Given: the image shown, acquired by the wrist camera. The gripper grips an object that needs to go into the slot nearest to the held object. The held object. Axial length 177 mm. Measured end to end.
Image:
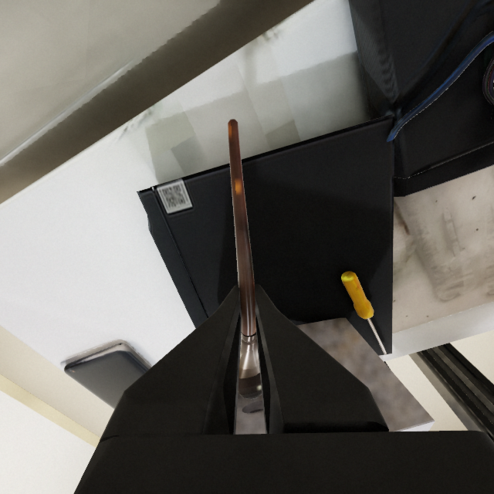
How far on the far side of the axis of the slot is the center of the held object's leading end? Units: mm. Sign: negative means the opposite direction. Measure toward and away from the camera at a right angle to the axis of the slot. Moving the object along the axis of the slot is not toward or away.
3.5
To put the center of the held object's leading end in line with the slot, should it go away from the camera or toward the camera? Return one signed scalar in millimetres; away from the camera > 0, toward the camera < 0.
-3.5
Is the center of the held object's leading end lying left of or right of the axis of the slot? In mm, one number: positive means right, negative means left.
-2.0
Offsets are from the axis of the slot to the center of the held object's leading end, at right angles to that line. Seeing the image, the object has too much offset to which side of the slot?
The left
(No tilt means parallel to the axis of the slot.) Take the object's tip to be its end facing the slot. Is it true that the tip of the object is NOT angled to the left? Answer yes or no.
yes
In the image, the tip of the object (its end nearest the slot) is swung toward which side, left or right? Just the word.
right
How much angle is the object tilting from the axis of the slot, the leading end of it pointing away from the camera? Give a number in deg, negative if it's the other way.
1
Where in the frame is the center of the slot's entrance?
(256, 406)
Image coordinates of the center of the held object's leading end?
(253, 398)
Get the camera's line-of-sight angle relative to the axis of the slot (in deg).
27°
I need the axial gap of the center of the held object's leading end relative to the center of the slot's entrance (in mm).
4.4 mm
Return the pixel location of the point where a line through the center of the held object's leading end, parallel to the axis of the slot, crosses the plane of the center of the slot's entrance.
(254, 401)
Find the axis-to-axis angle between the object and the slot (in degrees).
2°
